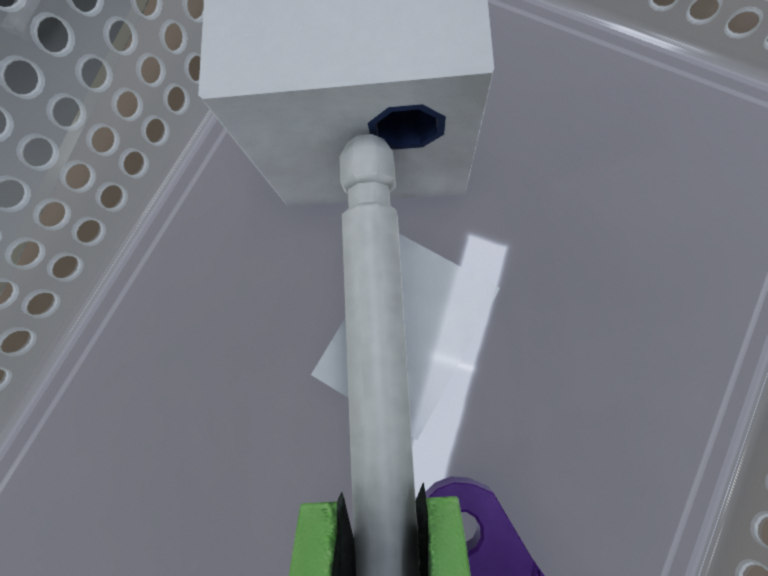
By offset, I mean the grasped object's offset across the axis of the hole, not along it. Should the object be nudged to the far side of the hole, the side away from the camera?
No
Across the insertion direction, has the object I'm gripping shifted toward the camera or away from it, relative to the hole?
It has shifted away from the camera.
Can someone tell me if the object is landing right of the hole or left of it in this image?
It's landing left of it.
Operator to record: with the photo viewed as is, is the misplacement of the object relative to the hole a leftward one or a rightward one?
Leftward
